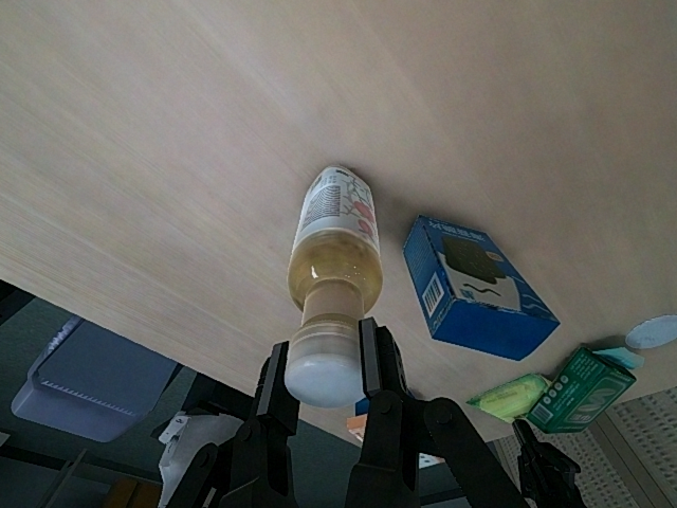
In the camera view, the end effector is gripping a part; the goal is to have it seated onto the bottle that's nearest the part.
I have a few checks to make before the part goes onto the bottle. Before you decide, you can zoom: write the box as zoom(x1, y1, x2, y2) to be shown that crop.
zoom(260, 260, 390, 390)
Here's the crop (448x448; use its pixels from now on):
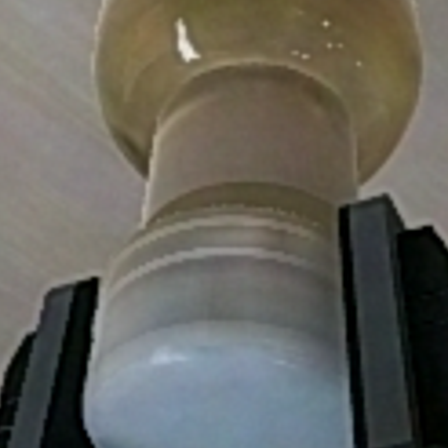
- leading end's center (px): (240, 301)
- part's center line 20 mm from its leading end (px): (232, 431)
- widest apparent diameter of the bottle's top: 226 px
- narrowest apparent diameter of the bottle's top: 145 px
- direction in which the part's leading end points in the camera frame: [0.03, -0.57, 0.82]
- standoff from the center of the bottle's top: 9 mm
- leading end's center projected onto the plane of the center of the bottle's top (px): (242, 250)

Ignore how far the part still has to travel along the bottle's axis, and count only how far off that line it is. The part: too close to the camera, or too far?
Too close

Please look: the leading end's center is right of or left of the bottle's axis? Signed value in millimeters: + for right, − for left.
-1

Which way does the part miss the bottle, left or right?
left

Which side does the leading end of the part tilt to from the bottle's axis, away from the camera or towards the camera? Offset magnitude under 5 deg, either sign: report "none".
none
